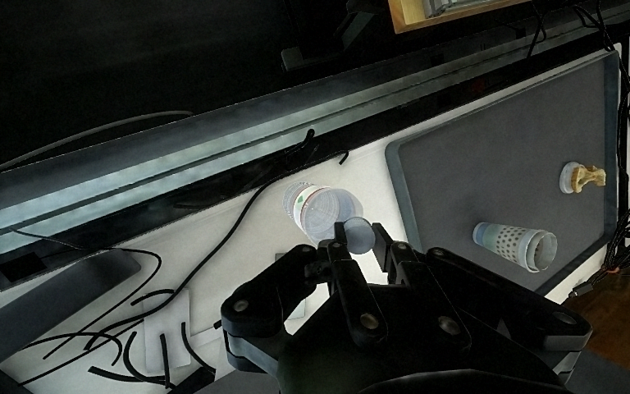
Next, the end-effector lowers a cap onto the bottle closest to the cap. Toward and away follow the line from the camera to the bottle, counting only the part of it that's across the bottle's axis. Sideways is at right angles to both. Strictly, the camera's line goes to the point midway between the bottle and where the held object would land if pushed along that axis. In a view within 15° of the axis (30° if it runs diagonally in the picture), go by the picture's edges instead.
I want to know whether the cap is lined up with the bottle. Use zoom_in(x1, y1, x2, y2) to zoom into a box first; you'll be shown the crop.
zoom_in(310, 190, 410, 290)
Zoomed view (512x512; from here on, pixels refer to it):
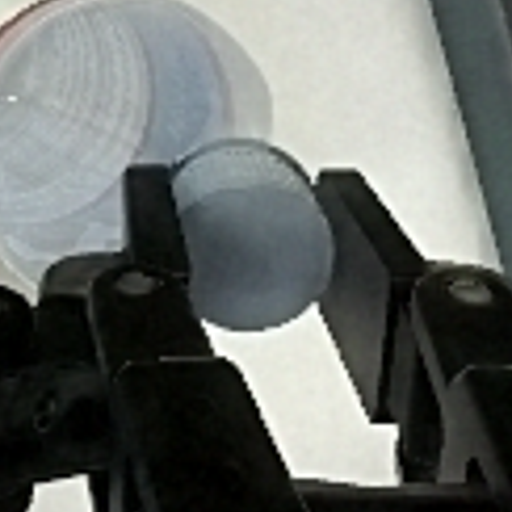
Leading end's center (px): (233, 214)
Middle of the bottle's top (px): (208, 200)
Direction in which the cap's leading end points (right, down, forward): [0.04, -0.25, 0.97]
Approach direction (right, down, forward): [-0.32, -0.13, 0.94]
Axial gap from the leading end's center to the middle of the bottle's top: 8.4 mm
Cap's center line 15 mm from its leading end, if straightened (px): (283, 242)
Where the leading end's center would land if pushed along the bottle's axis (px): (209, 200)

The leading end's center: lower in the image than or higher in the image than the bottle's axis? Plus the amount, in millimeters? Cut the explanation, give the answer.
Higher, 0.2 mm

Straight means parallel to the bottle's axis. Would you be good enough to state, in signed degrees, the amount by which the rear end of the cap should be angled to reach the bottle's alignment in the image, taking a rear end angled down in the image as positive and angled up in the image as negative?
-17°

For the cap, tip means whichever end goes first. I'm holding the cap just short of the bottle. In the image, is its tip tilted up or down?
Up

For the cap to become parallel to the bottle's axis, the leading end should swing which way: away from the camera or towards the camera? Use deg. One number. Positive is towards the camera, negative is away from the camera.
15

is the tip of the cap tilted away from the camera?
yes
